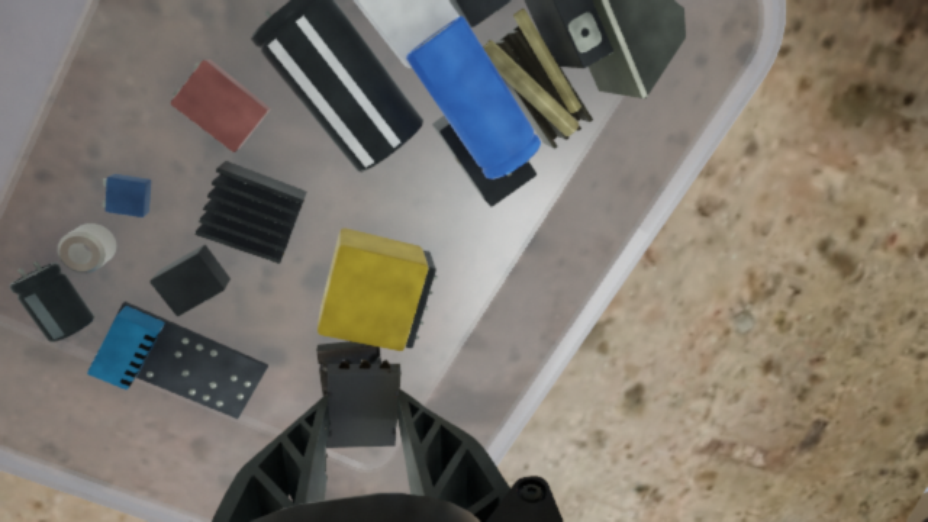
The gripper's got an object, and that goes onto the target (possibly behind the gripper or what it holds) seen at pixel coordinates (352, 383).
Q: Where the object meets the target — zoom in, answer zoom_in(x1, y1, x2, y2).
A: zoom_in(230, 250, 440, 460)
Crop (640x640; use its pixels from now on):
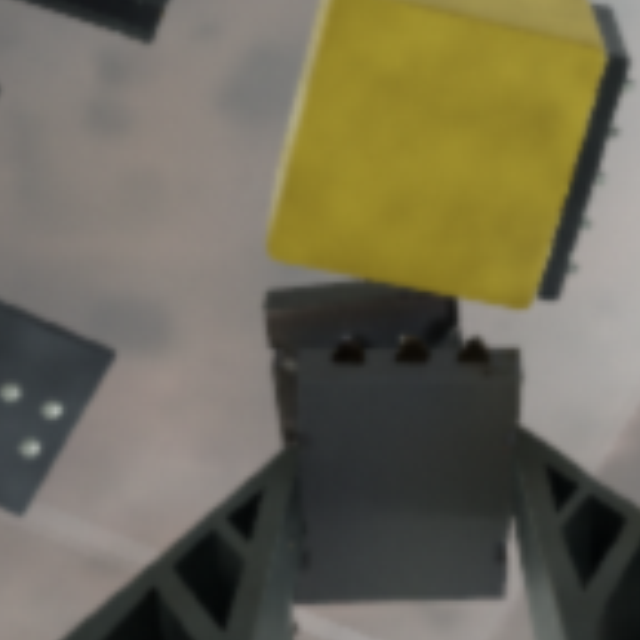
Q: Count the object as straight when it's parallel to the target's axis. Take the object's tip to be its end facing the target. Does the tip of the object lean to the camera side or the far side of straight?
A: It leans to the camera side, by 7.3°.
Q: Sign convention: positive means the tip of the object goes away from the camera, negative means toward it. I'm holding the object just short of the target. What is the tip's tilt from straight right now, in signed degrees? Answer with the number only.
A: -7.3
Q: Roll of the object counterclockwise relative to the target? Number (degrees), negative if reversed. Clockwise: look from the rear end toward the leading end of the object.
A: -7.9
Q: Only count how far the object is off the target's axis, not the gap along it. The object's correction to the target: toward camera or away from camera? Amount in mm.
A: Away from camera, 6.9 mm.
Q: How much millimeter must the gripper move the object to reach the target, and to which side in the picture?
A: 3.0 mm to the left
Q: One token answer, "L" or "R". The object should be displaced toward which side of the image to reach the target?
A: L
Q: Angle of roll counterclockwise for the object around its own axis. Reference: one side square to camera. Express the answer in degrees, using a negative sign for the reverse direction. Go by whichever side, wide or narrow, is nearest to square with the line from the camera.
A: -3.9
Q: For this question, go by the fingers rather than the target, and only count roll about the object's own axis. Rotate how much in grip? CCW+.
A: +5.9°
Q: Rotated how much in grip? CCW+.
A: -5.9°
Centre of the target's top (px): (373, 408)
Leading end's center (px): (404, 460)
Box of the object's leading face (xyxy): [294, 346, 519, 571]
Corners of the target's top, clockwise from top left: (261, 309), (457, 287), (479, 502), (291, 526)
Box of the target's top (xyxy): [261, 287, 479, 526]
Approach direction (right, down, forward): [-0.16, -0.31, 0.94]
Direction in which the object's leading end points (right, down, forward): [-0.16, -0.43, 0.89]
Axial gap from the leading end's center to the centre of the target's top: 22.6 mm
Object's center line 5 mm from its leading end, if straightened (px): (405, 489)
